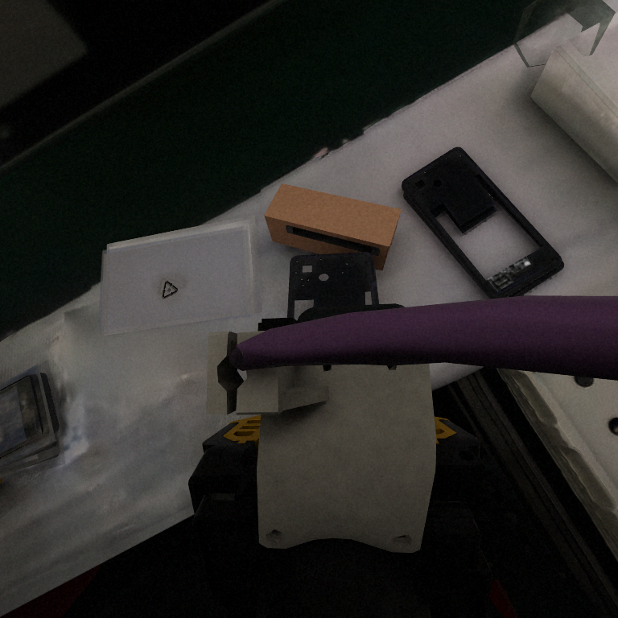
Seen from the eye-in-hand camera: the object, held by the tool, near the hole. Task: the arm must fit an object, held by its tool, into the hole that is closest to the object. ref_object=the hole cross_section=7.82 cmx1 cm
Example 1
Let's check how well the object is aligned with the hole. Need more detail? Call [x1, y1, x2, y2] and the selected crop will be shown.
[270, 160, 460, 350]
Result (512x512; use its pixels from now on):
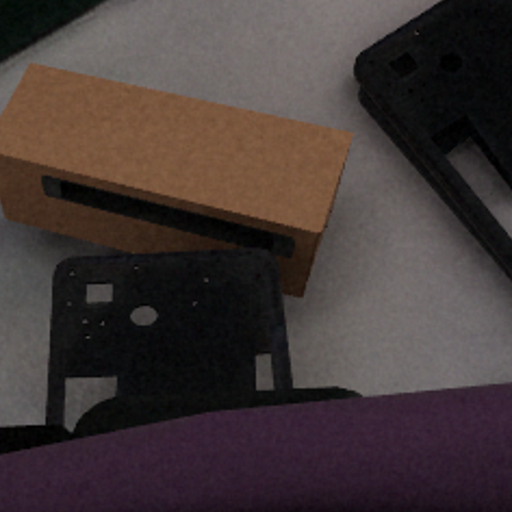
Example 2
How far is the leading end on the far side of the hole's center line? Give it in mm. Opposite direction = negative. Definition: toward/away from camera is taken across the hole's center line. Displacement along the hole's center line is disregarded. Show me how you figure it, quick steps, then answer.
Leading end at (164, 256), hole at (163, 215)
Gap along the axis ≈ 15.8 mm
Pushed straight in, it lands at (178, 219)
Its miss has a component of 2.1 px to the near side
Scale that way ≈ 1.71 px/mm
Offset = 2.1 / 1.71 = 1.2 mm
Answer: -1.2
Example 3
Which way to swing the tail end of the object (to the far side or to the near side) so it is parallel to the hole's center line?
Far side
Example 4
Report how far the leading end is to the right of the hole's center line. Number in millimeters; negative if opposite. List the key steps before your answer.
Leading end at (164, 256), hole at (163, 215)
Gap along the axis ≈ 15.8 mm
Pushed straight in, it lands at (178, 219)
Its miss has a component of 16.0 px right
Scale that way ≈ 2.88 px/mm
Offset = 16.0 / 2.88 = 5.6 mm
Answer: +5.6
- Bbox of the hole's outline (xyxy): [58, 179, 275, 252]
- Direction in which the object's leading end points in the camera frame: [0.01, -0.89, 0.46]
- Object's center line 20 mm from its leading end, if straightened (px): (144, 304)
